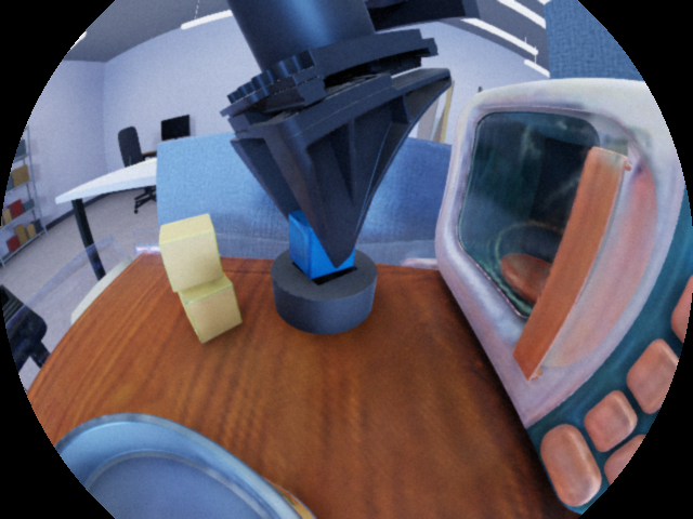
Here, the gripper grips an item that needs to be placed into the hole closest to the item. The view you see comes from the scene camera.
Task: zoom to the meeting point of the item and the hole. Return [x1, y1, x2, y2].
[280, 210, 420, 350]
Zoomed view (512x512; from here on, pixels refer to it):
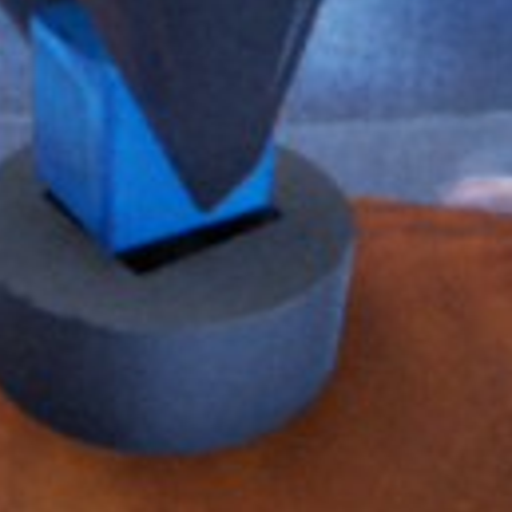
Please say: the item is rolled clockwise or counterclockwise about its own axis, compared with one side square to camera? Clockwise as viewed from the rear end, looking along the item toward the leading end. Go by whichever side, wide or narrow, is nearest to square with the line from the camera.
counterclockwise
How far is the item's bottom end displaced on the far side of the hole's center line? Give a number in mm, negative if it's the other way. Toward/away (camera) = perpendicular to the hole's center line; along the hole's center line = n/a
0.3
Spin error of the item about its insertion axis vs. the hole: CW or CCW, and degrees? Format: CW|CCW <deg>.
CW 6
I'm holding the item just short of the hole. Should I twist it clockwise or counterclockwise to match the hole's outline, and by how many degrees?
Counterclockwise, 6 degrees.
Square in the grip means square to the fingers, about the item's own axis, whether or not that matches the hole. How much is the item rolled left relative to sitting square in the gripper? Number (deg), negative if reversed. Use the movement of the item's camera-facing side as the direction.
5
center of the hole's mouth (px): (160, 203)
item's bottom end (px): (147, 189)
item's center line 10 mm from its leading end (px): (148, 135)
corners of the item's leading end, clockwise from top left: (31, 171), (179, 134), (270, 207), (107, 257)
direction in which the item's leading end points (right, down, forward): [-0.07, 0.86, 0.50]
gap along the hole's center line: 2.6 mm
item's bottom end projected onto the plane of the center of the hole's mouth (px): (147, 202)
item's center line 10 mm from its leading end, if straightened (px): (148, 135)
